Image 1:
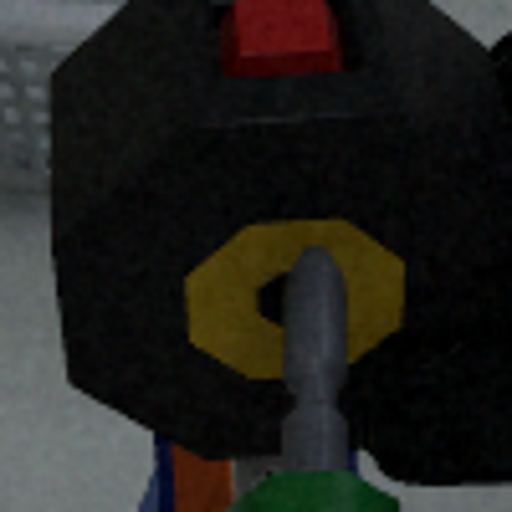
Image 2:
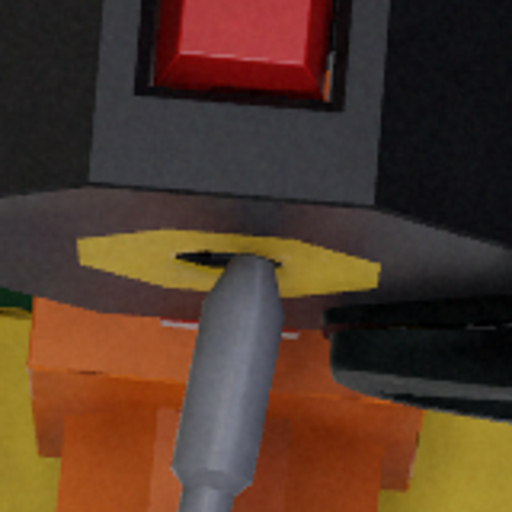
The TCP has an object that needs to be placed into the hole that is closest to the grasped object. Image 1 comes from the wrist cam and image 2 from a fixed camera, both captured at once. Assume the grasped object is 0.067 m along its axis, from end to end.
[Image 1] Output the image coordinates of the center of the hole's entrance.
[295, 301]

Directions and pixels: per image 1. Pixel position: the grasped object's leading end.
[315, 254]

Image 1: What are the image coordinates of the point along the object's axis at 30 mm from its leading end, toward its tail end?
[315, 493]

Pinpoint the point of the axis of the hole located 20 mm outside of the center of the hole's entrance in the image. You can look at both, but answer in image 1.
[319, 449]

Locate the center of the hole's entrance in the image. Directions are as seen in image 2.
[229, 262]

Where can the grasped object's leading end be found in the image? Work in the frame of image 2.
[254, 256]

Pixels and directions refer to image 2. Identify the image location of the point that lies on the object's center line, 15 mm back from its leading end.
[214, 458]

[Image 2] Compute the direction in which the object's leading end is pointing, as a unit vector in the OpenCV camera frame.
[0.18, -0.97, 0.14]

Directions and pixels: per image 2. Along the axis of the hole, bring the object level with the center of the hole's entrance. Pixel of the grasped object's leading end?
[255, 245]

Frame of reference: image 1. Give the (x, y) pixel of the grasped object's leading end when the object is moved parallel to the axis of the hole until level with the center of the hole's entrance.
[314, 249]

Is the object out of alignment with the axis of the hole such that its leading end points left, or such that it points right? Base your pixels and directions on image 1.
right

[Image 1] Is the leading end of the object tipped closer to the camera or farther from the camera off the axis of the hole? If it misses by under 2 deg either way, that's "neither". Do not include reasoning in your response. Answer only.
neither

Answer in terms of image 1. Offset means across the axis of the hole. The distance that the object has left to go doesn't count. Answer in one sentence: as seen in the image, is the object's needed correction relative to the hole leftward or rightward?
Its needed correction is leftward.

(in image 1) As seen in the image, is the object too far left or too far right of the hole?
Too far right

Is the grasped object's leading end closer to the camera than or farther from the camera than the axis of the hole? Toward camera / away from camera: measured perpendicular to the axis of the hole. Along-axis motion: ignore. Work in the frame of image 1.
closer

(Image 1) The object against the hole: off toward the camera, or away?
toward the camera
